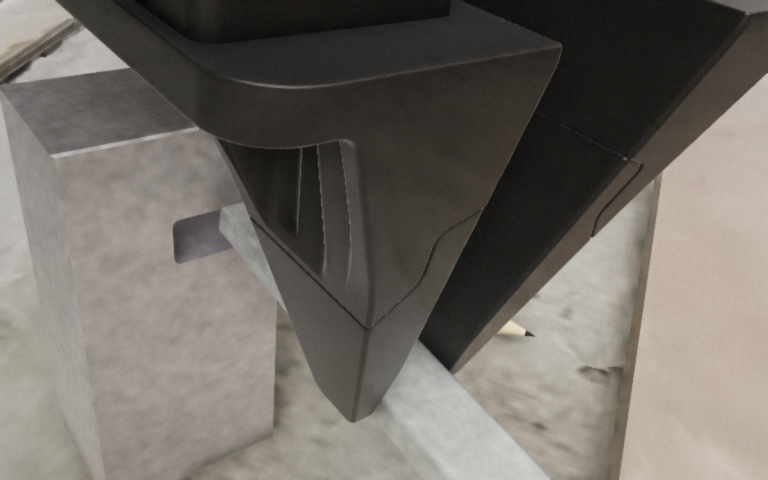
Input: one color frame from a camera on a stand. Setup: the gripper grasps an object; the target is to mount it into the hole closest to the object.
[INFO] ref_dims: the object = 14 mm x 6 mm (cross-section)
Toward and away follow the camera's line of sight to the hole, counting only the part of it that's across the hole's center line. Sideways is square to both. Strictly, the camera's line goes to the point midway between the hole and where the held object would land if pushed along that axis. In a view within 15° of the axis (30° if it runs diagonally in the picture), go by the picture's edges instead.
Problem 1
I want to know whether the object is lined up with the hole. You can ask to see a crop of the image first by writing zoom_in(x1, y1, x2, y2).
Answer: zoom_in(100, 80, 340, 320)
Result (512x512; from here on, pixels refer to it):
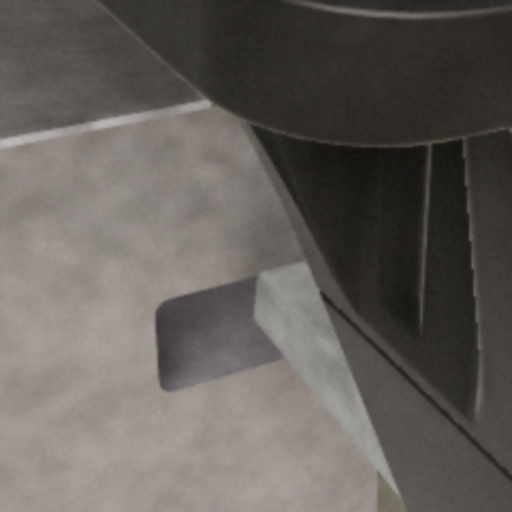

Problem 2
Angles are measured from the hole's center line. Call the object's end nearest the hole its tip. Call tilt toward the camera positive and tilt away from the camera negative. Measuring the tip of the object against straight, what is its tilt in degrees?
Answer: +4.6°

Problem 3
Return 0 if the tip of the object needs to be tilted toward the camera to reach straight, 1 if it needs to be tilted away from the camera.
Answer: 1
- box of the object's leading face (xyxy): [249, 238, 386, 320]
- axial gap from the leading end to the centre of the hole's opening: 4.6 mm
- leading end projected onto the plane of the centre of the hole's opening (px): [295, 256]

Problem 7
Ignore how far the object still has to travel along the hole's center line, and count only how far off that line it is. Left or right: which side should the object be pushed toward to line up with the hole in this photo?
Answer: left
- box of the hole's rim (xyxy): [153, 255, 332, 395]
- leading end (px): [319, 278]

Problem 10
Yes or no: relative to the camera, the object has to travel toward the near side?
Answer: No

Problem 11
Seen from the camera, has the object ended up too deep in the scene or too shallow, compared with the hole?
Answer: Too shallow

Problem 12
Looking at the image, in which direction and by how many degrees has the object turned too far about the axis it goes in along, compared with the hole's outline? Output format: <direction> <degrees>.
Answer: clockwise 2.1
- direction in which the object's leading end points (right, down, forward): [-0.59, -0.57, 0.57]
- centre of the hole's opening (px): [247, 324]
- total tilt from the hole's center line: 5.6 deg
